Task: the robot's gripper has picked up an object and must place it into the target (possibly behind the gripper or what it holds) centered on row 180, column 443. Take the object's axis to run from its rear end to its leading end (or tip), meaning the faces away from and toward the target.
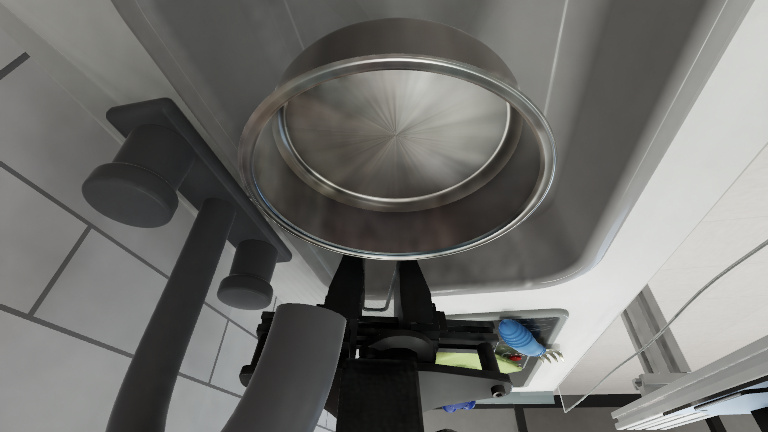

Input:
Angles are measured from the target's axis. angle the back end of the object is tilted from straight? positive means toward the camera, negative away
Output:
-5°
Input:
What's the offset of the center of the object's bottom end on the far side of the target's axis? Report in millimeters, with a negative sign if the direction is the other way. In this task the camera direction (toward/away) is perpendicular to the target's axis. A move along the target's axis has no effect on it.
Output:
-31
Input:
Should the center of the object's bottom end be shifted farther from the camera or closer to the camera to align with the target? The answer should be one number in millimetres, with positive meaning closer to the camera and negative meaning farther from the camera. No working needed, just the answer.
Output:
-31
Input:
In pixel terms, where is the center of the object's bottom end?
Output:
(395,134)
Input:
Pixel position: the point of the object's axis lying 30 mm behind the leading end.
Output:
(395,199)
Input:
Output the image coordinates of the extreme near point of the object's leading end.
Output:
(377,16)
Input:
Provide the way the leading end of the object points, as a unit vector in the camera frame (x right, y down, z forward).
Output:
[0.02, -0.84, 0.55]
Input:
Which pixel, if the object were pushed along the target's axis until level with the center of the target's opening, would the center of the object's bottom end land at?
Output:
(395,128)
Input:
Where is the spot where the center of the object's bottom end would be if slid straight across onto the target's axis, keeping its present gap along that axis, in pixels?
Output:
(443,186)
